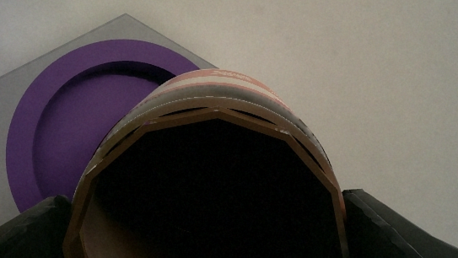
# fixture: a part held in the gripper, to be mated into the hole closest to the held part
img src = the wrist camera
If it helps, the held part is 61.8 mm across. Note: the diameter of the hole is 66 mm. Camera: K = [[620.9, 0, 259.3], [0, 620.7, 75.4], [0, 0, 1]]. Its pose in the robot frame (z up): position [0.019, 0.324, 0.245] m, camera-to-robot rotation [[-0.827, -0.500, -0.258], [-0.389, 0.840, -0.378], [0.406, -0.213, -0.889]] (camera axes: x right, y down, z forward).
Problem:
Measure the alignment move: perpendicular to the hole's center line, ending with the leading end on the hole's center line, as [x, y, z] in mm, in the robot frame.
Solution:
[24.3, 9.1, 0.0]
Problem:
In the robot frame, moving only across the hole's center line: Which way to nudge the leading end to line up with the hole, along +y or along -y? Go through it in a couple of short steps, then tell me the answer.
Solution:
Move toward the bottom of the picture ≈ -11.6 mm, along [-0.73, 0.68, 0.00]
Move to the far side ≈ -23.2 mm, along [-0.68, -0.73, 0.00]
y: -11.6 × 0.68 + -23.2 × -0.73 = 9.0 mm
Answer: +y
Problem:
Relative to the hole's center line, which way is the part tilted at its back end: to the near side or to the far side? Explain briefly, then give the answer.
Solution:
Leading end at (213, 156)
50 mm back along its center line: (211, 192)
If it were straight, that would be at (275, 138)
The difference has a component of 70.2 px to the near side
At about 3.39 px/mm, that's 70.2 / 3.39 = 20.7 mm
Its back end leans asin(20.7 / 50) = 24° that way, so its leading end points to the far side
Answer: Near side
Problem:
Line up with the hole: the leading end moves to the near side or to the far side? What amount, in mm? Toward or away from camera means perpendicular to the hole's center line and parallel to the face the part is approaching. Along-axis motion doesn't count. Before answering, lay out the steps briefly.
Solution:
Leading end at (213, 156), hole at (131, 151)
Gap along the axis ≈ 14.7 mm
Pushed straight in, it lands at (200, 160)
Its miss has a component of 62.5 px to the far side
Scale that way ≈ 2.69 px/mm
Offset = 62.5 / 2.69 = 23.2 mm
Answer: Near side, 23.2 mm
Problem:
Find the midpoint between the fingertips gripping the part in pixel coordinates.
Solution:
(208, 180)
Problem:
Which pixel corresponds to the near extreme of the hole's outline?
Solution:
(36, 184)
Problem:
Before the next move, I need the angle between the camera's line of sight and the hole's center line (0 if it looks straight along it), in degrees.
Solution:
14°
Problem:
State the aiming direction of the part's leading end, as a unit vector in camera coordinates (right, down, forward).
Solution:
[-0.06, -0.07, 1.00]
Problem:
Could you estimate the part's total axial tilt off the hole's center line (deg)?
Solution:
26°
